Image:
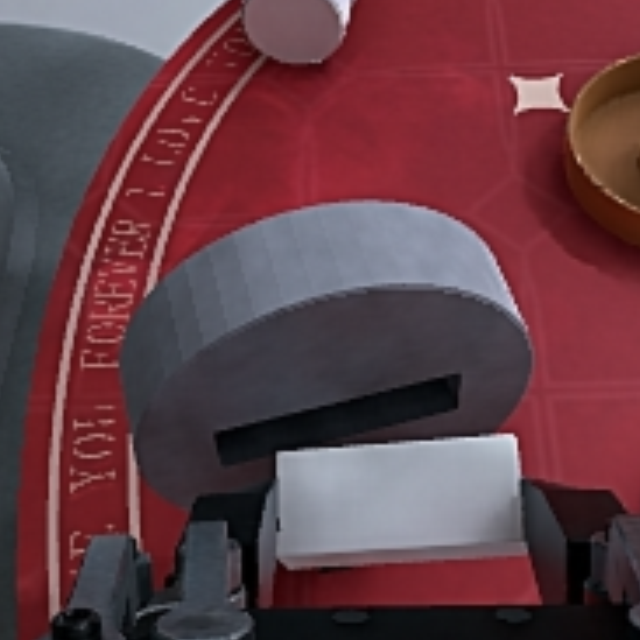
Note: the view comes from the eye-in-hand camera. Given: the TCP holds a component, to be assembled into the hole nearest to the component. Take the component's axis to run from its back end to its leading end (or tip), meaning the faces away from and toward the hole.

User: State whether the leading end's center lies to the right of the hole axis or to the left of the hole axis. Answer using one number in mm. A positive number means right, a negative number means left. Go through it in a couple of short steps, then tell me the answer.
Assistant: Leading end at (397, 450), hole at (339, 420)
Gap along the axis ≈ 10.2 mm
Pushed straight in, it lands at (383, 411)
Its miss has a component of 44.6 px right
Scale that way ≈ 4.66 px/mm
Offset = 44.6 / 4.66 = 9.6 mm
Final answer: 9.6
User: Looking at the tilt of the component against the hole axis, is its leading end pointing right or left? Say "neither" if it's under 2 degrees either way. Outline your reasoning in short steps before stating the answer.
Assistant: Leading end at (397, 450)
20 mm back along its center line: (400, 544)
If it were straight, that would be at (425, 534)
The difference has a component of 26.7 px left
At about 4.97 px/mm, that's 26.7 / 4.97 = 5.4 mm
Its back end leans asin(5.4 / 20) = 16° that way, so its leading end points right
Final answer: right
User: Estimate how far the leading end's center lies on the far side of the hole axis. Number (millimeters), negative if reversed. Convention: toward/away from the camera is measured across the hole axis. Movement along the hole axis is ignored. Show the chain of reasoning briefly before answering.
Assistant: Leading end at (397, 450), hole at (339, 420)
Gap along the axis ≈ 10.2 mm
Pushed straight in, it lands at (383, 411)
Its miss has a component of 4.4 px to the far side
Scale that way ≈ 2.37 px/mm
Offset = 4.4 / 2.37 = 1.9 mm
Final answer: 1.9
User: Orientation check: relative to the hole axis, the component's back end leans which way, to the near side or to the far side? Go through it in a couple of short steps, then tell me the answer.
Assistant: If it were straight, the component would be seen about 62° from end-on
It's seen about 71° from end-on
Its back end leans 71 - 62 = 9° to the far side, so its leading end points to the near side
Final answer: far side
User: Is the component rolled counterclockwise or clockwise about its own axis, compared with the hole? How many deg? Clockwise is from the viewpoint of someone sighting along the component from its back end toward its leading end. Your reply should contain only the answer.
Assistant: 10 degrees counterclockwise
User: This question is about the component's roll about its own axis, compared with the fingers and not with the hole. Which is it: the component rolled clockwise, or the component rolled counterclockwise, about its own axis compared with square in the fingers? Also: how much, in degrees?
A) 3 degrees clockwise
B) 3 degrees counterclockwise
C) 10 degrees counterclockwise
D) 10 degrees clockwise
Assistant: C
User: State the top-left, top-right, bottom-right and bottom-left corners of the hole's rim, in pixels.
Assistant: (212, 432), (461, 372), (458, 409), (221, 468)
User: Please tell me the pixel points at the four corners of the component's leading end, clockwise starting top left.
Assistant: (275, 451), (515, 432), (518, 450), (287, 467)
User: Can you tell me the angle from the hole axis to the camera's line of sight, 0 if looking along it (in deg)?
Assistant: 59
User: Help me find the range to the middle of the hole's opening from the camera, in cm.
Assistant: 23.9 cm
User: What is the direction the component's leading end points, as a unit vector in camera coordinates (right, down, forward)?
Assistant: [-0.01, -0.91, 0.42]
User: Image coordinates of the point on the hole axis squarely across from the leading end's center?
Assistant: (352, 460)
